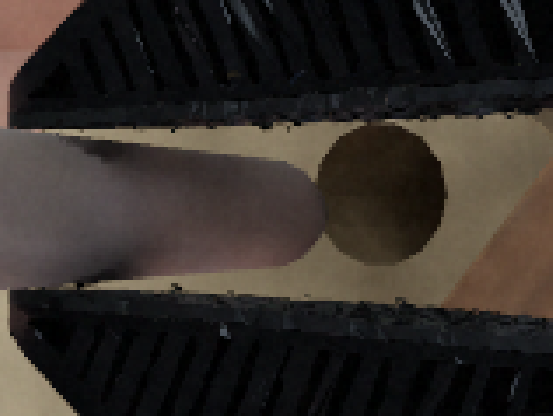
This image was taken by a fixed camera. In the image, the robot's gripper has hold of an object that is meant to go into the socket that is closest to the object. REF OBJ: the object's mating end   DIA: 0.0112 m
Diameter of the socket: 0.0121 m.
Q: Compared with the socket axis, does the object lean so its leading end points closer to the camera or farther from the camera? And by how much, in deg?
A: 0°
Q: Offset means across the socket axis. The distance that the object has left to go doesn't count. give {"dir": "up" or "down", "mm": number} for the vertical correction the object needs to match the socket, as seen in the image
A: {"dir": "up", "mm": 1.9}
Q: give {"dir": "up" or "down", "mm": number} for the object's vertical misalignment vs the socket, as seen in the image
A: {"dir": "down", "mm": 1.9}
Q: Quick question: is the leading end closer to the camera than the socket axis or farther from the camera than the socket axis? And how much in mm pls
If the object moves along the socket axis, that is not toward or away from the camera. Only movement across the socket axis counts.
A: Farther, 1.8 mm
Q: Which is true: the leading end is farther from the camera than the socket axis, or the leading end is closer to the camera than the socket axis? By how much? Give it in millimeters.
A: Farther, 1.8 mm
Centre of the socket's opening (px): (380, 194)
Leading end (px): (293, 213)
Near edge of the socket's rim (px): (447, 196)
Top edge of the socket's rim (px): (382, 121)
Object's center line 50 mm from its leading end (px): (30, 209)
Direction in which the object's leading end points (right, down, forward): [0.43, 0.05, 0.90]
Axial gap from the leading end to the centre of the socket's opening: 13.7 mm
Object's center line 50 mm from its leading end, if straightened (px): (27, 205)
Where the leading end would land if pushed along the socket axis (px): (359, 216)
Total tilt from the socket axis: 0°
